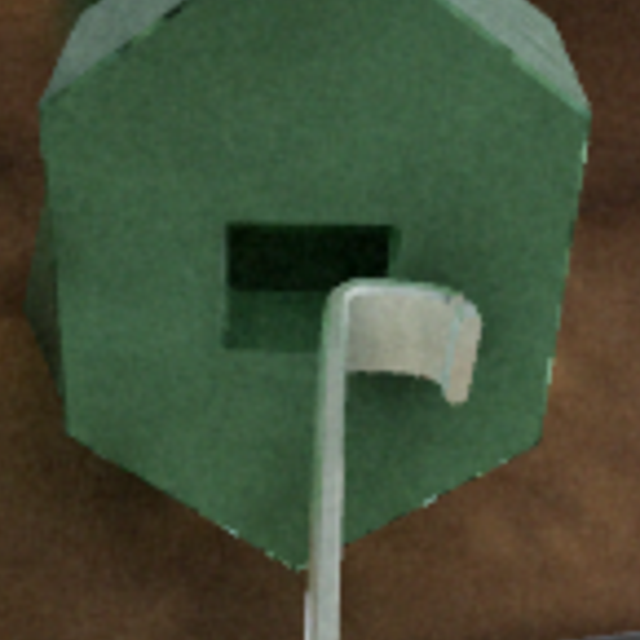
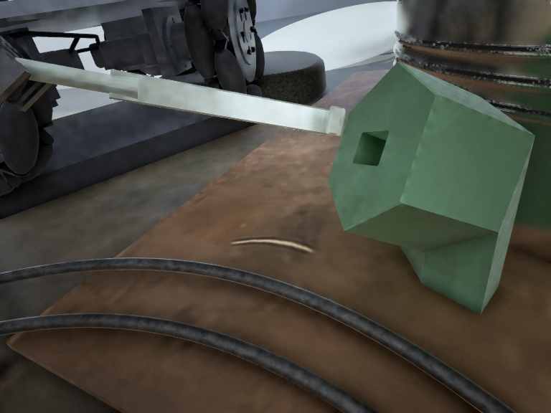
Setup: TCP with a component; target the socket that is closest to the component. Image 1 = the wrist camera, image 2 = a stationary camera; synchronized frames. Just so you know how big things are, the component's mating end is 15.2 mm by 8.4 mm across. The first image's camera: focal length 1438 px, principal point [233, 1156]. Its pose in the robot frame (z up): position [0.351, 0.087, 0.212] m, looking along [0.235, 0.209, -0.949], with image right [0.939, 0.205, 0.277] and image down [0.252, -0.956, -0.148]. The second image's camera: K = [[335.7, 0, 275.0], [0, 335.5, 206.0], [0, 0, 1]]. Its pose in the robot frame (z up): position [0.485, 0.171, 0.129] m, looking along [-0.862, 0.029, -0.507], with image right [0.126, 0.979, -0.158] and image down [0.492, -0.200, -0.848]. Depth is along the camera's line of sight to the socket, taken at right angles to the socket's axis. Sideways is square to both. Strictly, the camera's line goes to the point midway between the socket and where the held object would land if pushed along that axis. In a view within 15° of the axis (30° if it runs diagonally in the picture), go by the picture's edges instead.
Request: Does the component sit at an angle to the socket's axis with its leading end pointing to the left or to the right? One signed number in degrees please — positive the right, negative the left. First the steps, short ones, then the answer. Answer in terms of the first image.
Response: Leading end at [396, 322]
30 mm back along its center line: [397, 503]
If it were straight, that would be at [408, 453]
The difference has a component of 10.7 px to the left
At about 11.5 px/mm, that's 10.7 / 11.5 = 0.9 mm
Its rear end leans asin(0.9 / 30) = 2° that way, so its leading end points to the right
So: 2

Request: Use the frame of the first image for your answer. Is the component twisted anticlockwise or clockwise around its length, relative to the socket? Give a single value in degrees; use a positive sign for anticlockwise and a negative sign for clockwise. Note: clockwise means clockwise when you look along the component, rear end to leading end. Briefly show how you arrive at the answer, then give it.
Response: Across its leading end, its midline runs from [336, 317] to [457, 327]
Matched to the socket, that would run from [335, 320] to [457, 323]
So it's rolled about 3° clockwise
So: -3

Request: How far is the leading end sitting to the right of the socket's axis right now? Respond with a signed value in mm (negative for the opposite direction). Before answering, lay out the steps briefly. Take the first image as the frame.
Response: Leading end at [396, 322], socket at [307, 289]
Gap along the axis ≈ 18.0 mm
Pushed straight in, it lands at [391, 259]
Its miss has a component of 84.9 px to the right
Scale that way ≈ 9.22 px/mm
Offset = 84.9 / 9.22 = 9.2 mm
So: 9.2

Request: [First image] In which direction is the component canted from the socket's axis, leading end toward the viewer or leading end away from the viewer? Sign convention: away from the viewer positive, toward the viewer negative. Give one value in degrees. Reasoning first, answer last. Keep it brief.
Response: If it were straight, the component would be seen about 19° from end-on
It's seen about 28° from end-on
Its rear end leans 28 - 19 = 9° away from the viewer, so its leading end points toward the viewer
So: -9

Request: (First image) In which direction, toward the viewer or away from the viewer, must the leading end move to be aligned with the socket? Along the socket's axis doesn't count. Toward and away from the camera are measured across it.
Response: away

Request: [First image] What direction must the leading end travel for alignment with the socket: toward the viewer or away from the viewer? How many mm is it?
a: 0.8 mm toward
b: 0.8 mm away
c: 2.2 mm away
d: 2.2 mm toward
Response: c
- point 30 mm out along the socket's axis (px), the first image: [305, 402]
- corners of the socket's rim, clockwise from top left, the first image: [218, 222], [401, 225], [391, 353], [219, 350]
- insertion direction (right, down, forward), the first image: [0.04, -0.76, 0.65]
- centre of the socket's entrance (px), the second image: [369, 148]
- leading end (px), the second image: [339, 123]
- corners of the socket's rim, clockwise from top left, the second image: [362, 132], [389, 130], [378, 166], [352, 163]
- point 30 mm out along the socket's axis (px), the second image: [295, 122]
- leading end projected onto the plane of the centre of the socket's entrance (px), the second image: [385, 139]
